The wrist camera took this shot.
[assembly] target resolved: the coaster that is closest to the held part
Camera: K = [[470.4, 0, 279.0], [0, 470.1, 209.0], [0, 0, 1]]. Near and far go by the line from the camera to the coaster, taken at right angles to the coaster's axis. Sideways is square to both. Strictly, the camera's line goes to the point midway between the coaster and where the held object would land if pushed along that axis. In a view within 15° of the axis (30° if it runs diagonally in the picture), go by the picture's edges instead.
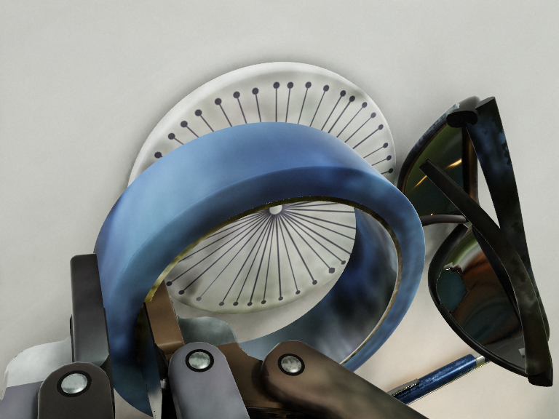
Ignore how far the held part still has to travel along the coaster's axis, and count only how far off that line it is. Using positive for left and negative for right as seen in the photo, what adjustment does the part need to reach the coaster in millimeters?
-15.9 mm
